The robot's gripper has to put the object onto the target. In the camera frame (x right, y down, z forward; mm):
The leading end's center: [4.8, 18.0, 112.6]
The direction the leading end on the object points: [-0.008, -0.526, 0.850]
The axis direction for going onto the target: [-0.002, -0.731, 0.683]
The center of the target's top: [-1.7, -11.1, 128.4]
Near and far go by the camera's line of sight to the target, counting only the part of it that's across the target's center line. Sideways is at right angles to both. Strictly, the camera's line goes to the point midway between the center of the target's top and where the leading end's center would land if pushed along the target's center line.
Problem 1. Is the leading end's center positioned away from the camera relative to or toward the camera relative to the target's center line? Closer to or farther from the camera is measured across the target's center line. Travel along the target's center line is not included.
Away
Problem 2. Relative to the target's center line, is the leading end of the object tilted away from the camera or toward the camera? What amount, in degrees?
15° away
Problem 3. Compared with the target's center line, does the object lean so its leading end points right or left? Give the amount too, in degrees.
1° left
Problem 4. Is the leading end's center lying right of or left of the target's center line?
Right
